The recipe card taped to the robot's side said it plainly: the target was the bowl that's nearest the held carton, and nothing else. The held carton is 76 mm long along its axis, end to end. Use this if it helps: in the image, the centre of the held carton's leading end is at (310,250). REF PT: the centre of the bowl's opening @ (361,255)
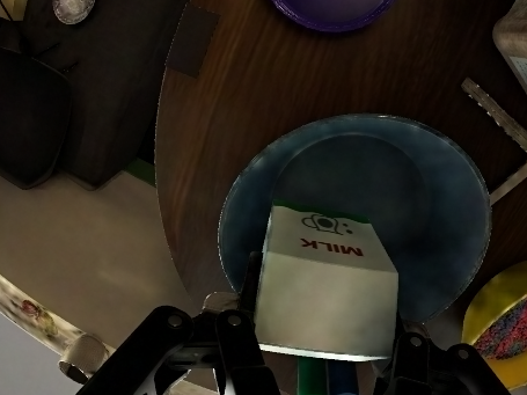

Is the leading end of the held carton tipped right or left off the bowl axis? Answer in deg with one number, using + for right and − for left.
-4
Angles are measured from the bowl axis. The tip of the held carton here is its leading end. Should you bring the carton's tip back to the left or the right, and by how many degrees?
The right, 4°
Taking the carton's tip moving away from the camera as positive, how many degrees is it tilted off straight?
6°
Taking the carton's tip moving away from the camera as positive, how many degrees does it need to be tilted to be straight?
-6°
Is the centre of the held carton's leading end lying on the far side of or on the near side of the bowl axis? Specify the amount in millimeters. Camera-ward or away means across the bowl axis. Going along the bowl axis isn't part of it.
near side, 21.8 mm
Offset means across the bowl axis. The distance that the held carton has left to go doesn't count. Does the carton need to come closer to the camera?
No.
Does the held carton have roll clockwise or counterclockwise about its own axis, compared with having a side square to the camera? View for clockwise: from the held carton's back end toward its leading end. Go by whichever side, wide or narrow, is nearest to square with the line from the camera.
clockwise
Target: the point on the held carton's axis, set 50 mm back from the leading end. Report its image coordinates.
(318,308)
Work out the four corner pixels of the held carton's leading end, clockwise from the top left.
(273,197), (368,216), (343,294), (256,280)
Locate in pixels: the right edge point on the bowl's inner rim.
(488,230)
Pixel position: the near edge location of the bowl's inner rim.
(347,119)
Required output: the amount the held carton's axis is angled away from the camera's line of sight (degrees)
29°
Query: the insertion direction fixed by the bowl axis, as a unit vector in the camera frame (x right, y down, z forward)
[-0.04, -0.29, 0.96]
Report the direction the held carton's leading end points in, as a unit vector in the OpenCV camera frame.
[-0.09, -0.17, 0.98]
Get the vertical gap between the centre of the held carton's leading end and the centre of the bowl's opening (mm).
18.9 mm
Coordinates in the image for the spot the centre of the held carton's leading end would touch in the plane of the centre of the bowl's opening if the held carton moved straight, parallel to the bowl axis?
(310,231)
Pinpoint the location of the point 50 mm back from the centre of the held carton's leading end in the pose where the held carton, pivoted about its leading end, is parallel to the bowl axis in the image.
(312,318)
